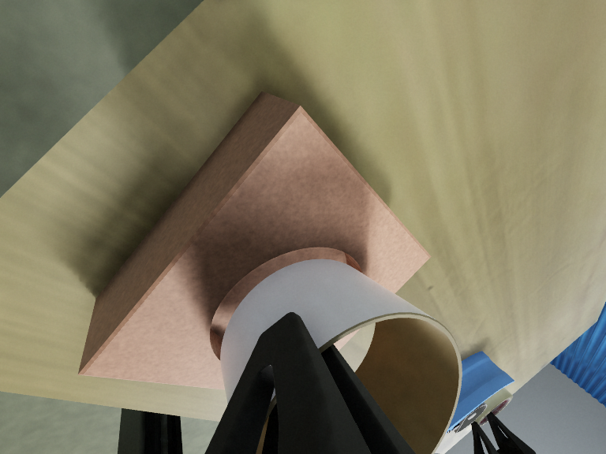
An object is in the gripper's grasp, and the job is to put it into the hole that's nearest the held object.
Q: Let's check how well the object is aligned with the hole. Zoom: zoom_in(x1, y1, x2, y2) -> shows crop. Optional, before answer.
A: zoom_in(130, 144, 440, 454)
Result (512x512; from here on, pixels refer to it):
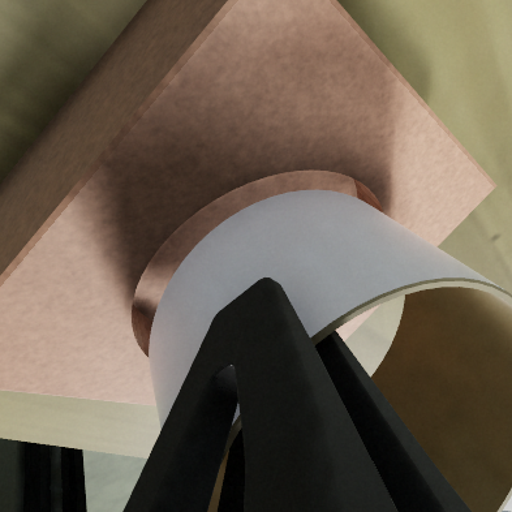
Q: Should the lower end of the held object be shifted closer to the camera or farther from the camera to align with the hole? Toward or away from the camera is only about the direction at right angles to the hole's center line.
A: Closer
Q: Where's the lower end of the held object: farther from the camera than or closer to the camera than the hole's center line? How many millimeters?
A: Farther, 3.9 mm
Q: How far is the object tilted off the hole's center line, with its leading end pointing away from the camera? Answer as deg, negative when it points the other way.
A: 17
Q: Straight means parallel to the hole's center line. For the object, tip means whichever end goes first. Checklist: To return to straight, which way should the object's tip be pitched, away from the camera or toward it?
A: The tip should be pitched 17° toward the camera.
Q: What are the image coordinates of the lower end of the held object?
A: [294, 323]
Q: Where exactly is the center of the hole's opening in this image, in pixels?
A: [272, 283]
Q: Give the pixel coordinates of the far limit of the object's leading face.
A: [343, 409]
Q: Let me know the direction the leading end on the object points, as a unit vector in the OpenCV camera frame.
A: [-0.39, -0.22, 0.89]
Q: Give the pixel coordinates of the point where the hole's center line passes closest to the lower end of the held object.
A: [290, 317]
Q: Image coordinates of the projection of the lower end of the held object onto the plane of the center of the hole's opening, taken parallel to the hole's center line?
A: [276, 290]
